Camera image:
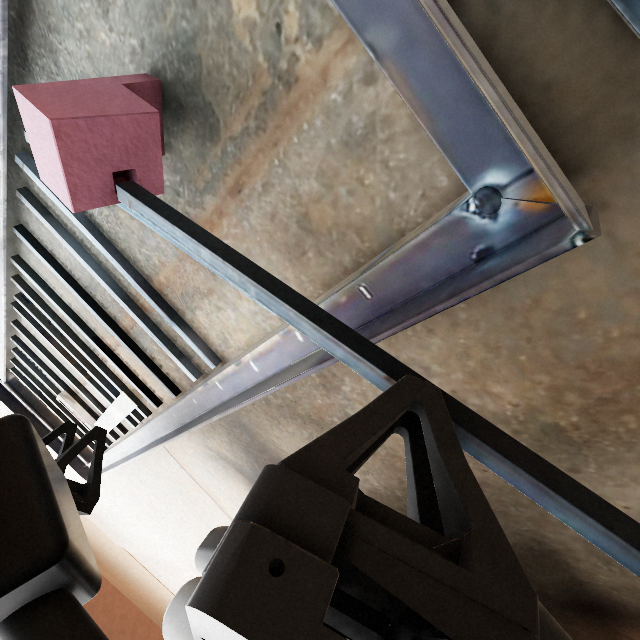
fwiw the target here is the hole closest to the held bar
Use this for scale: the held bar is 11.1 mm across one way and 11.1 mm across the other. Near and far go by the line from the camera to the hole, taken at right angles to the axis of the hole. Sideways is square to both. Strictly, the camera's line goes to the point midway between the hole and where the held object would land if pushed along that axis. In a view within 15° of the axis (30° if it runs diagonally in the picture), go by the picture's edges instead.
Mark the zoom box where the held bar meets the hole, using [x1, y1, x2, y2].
[70, 130, 170, 230]
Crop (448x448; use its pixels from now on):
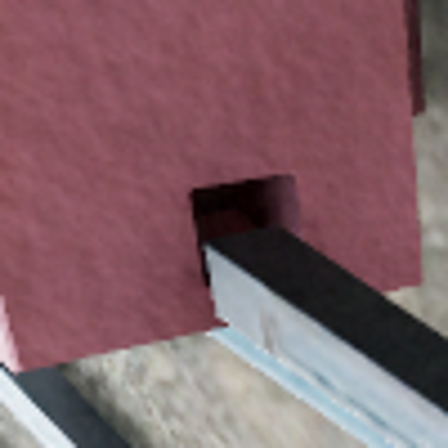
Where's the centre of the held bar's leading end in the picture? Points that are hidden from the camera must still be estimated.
(247, 269)
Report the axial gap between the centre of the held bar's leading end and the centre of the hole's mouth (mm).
7
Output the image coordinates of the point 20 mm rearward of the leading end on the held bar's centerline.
(337, 332)
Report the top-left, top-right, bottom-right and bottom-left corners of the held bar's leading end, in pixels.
(200, 239), (280, 221), (292, 298), (215, 317)
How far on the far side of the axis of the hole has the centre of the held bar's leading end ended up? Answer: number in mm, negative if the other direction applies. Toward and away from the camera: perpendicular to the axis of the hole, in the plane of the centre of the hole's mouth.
-2
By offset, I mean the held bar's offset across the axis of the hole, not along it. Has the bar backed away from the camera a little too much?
No
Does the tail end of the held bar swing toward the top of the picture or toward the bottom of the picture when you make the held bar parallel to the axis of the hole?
down
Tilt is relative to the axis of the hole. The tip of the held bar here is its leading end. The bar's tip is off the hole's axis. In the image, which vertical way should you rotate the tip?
Up
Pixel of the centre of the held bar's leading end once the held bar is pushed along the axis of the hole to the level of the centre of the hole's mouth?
(220, 244)
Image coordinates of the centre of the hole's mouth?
(250, 231)
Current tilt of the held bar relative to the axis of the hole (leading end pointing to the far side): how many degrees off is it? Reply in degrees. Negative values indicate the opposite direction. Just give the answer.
0
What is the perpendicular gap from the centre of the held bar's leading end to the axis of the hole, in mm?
4
